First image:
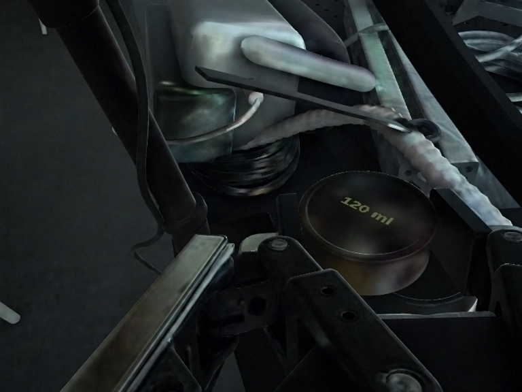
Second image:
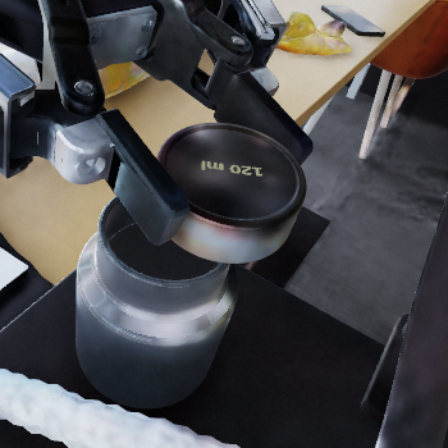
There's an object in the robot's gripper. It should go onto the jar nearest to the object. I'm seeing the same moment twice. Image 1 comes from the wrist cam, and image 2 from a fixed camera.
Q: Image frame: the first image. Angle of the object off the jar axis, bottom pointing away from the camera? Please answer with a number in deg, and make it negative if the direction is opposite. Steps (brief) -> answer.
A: Bottom at [362, 244]
10 mm back along its center line: [364, 224]
If it were straight, that would be at [362, 224]
The difference has a component of 0.8 px further from the camera
At about 1.92 px/mm, that's 0.8 / 1.92 = 0.4 mm
Its rear end leans asin(0.4 / 10) = 2° that way, so its bottom points nearer to the camera
Answer: -2

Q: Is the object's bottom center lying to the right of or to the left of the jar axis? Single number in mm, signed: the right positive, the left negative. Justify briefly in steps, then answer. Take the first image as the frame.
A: Bottom at [362, 244], jar at [418, 252]
Gap along the axis ≈ 2.9 mm
Pushed straight on, it lands at [361, 249]
Its miss has a component of 57.1 px to the left
Scale that way ≈ 2.8 px/mm
Offset = 57.1 / 2.8 = 20.4 mm
Answer: -20.4

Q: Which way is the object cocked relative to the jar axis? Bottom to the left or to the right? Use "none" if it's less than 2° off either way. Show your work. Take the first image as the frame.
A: Bottom at [362, 244]
10 mm back along its center line: [364, 224]
If it were straight, that would be at [362, 224]
The difference has a component of 2.0 px to the right
At about 2.86 px/mm, that's 2.0 / 2.86 = 0.7 mm
Its rear end leans asin(0.7 / 10) = 4° that way, so its bottom points to the left
Answer: left

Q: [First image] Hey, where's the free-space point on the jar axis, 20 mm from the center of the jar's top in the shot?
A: [424, 211]

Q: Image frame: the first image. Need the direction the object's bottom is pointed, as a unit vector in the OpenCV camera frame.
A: [0.03, 0.79, 0.61]

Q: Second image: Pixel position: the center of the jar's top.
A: [168, 227]

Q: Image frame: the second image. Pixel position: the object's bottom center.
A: [221, 206]

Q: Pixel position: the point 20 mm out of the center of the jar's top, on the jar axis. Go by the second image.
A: [178, 177]

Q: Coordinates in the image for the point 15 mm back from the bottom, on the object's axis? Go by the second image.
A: [230, 172]

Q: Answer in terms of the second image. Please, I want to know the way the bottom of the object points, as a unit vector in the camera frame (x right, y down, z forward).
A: [-0.12, 0.64, 0.76]

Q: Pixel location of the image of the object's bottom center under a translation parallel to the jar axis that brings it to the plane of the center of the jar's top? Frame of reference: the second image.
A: [220, 213]
